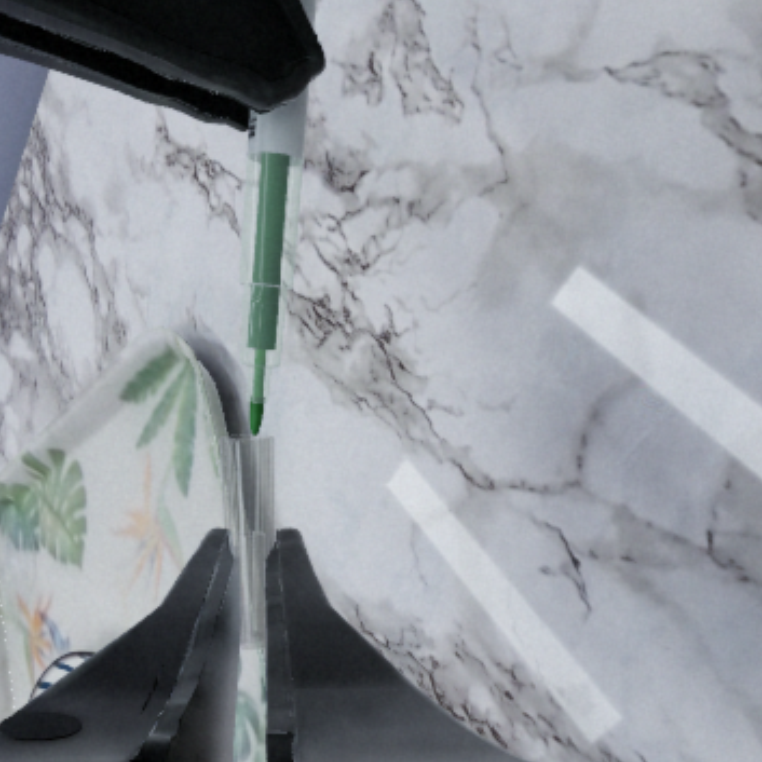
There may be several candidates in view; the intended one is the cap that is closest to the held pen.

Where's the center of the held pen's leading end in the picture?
[254, 436]
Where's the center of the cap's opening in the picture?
[247, 437]
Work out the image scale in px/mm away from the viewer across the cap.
0.4
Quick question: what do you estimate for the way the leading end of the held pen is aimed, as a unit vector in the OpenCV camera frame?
[-0.09, 0.98, 0.18]
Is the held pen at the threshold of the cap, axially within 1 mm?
Yes
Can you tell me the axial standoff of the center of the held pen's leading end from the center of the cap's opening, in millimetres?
0.6 mm
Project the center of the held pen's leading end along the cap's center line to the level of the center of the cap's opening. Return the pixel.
[254, 439]
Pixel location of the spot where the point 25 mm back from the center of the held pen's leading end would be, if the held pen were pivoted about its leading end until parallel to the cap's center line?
[252, 297]
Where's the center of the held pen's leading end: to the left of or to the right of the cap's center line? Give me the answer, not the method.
Right
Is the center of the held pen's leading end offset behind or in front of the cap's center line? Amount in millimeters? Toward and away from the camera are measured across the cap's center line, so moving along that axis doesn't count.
Can't tell exactly from this view: probably between 17.0 mm in front and 4.0 mm behind. I'd look again from closer, or from another side.
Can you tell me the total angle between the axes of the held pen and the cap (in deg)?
5.7 degrees
